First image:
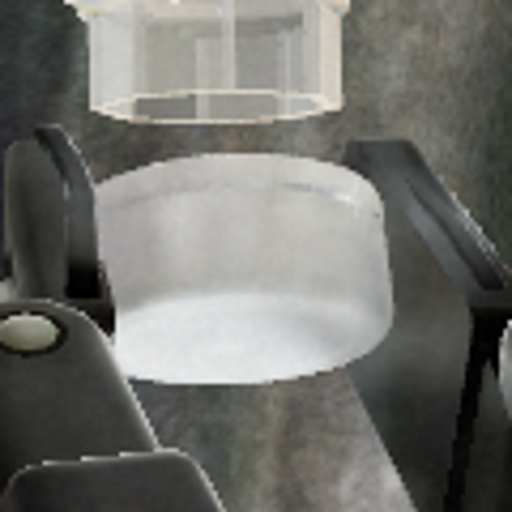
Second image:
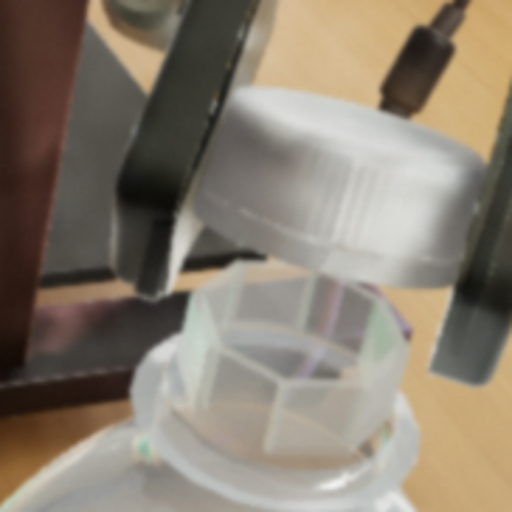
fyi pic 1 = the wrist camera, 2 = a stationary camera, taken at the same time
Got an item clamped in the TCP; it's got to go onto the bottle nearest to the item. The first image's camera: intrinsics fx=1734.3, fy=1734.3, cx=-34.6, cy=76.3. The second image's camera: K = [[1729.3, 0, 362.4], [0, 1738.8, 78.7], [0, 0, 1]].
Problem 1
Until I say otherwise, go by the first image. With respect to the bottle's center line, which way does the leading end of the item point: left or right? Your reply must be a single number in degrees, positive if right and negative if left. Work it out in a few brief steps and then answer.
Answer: Leading end at [222, 215]
10 mm back along its center line: [231, 319]
If it were straight, that would be at [225, 325]
The difference has a component of 5.7 px right
At about 11.18 px/mm, that's 5.7 / 11.18 = 0.5 mm
Its rear end leans asin(0.5 / 10) = 3° that way, so its leading end points left
Answer: -3
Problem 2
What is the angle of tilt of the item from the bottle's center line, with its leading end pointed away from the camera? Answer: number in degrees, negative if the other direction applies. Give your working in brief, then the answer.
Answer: If it were straight, the item would be seen about 86° from end-on
It's seen about 68° from end-on
Its rear end leans 86 - 68 = 18° closer to the camera, so its leading end points farther from the camera
Answer: +18
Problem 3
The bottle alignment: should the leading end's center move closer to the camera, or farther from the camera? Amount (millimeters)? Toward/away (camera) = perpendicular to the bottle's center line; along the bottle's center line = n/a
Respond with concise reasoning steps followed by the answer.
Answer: The first image: leading end at [222, 215], bottle at [216, 108]
The second image: leading end at [326, 239], bottle at [301, 321]
Let g be the gap along the axis, d the offset away from the first image's camera, and s the offset to the right in the first image
s ≈ 0.3 mm
In the first image it looks 9.9 mm out along the axis: 0.99 g + 0.14 d = 9.9
In the second image it looks 8.5 mm out along the axis: 0.83 g - 0.55 d + 0.07 s = 8.5
Solving: g = 10.0 mm, d = -0.3 mm
Answer: farther, 0.3 mm
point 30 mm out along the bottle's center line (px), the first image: [224, 436]
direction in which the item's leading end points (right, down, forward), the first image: [-0.01, -0.89, 0.45]
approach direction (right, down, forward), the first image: [0.00, -0.99, 0.16]
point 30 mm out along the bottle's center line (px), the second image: [368, 65]
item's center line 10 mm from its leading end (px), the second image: [351, 144]
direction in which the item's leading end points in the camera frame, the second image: [-0.26, 0.96, 0.14]
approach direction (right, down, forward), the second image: [-0.23, 0.87, 0.43]
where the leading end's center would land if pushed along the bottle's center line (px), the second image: [304, 320]
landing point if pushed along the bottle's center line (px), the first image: [220, 107]
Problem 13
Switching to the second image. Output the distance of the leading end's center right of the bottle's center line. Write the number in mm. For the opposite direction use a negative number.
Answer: +0.3
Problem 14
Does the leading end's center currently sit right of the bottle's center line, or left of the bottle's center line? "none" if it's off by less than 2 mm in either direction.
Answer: none
